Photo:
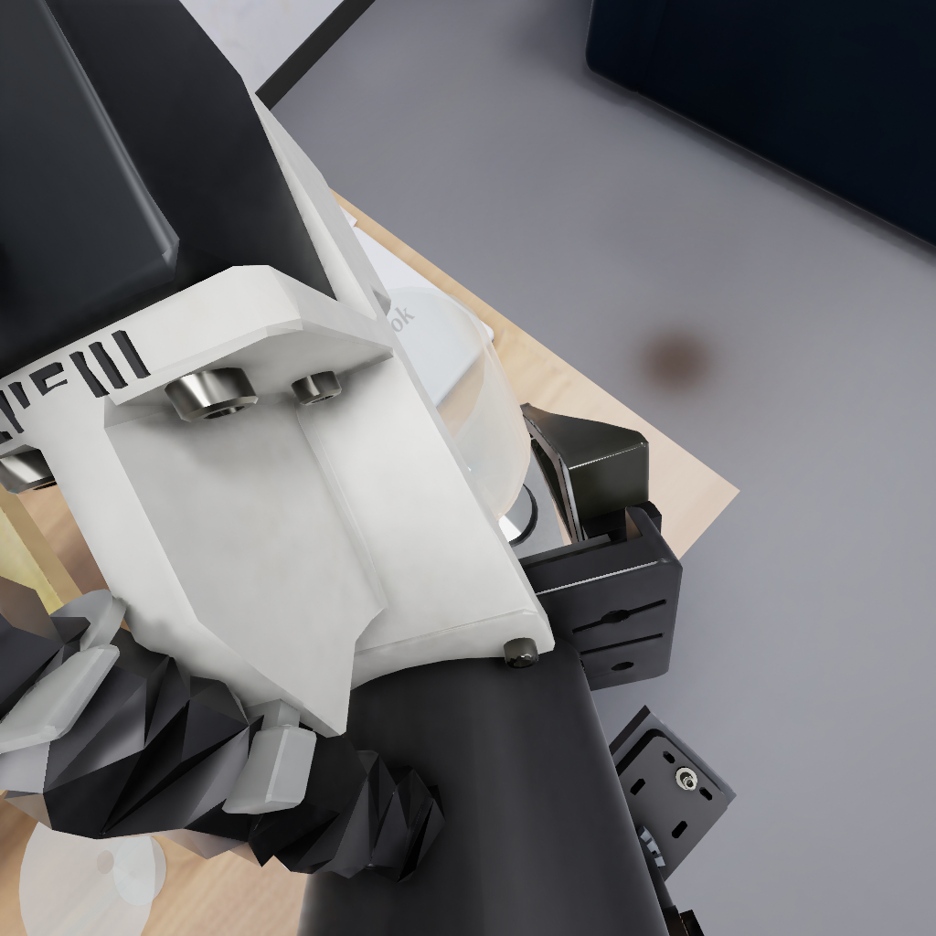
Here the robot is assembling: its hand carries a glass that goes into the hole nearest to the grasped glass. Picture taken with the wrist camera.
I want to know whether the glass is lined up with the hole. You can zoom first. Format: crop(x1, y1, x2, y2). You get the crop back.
crop(420, 440, 560, 580)
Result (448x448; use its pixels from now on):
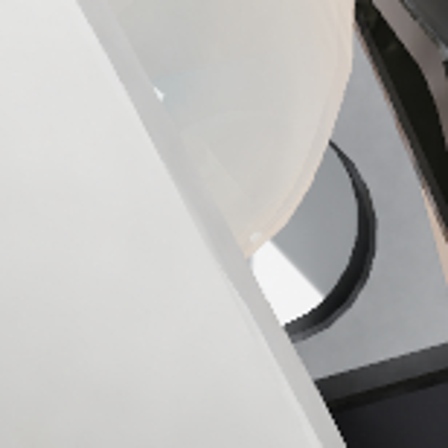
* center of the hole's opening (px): [260, 230]
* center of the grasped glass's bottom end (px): [243, 216]
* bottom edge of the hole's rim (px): [262, 348]
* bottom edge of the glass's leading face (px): [242, 331]
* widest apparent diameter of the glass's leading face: 225 px
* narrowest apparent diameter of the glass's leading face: 219 px
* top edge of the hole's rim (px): [258, 116]
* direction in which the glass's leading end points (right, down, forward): [0.24, 0.30, 0.92]
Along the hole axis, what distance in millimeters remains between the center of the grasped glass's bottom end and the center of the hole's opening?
Unclear when looking along the axis: roughly 0 to 17 mm. A side view would settle it.
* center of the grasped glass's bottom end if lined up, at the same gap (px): [259, 229]
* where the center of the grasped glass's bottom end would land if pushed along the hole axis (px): [244, 217]
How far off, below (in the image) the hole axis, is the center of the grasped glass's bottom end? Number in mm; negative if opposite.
-3.4
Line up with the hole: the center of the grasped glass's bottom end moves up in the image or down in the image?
down
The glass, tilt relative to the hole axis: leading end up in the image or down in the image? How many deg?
down, 9 degrees
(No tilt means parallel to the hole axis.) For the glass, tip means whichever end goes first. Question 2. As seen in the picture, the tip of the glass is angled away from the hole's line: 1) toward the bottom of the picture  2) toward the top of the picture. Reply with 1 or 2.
1
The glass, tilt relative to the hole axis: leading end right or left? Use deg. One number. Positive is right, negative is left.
+6
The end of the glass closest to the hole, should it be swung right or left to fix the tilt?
It should be swung left.
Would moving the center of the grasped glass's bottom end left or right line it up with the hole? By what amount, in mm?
right, 4.2 mm
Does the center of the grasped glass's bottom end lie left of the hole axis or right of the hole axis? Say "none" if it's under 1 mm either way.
left
